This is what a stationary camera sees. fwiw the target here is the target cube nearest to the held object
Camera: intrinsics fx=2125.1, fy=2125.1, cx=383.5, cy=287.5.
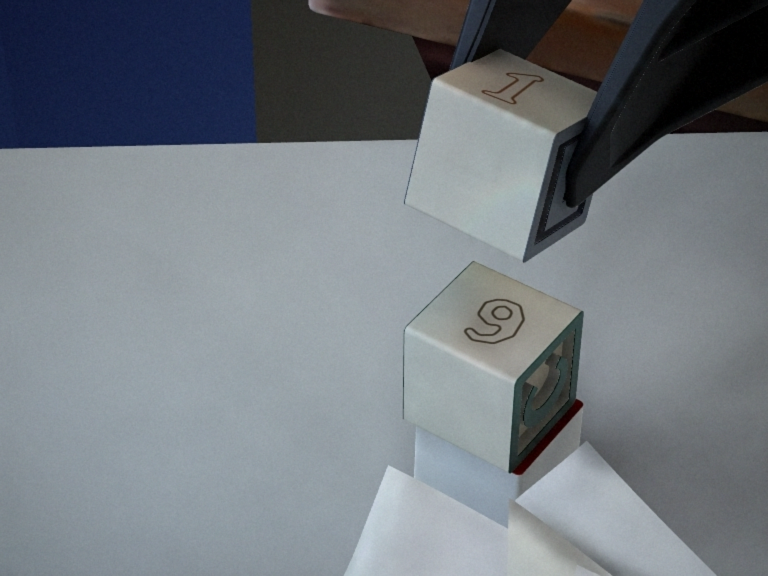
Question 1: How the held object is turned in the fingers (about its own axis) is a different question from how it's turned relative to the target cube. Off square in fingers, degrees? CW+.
-1.7°
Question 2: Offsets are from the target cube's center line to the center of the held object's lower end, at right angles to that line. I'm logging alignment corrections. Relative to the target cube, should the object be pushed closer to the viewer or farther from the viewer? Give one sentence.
It should be pushed closer to the viewer.
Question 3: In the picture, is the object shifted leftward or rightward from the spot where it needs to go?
It's shifted leftward.
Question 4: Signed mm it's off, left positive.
1.3 mm
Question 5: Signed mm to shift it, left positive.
-1.3 mm
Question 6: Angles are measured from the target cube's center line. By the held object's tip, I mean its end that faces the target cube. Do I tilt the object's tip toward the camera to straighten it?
No.
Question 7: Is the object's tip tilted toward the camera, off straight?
Yes.
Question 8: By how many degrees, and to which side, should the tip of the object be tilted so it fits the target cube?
10.7° to the right
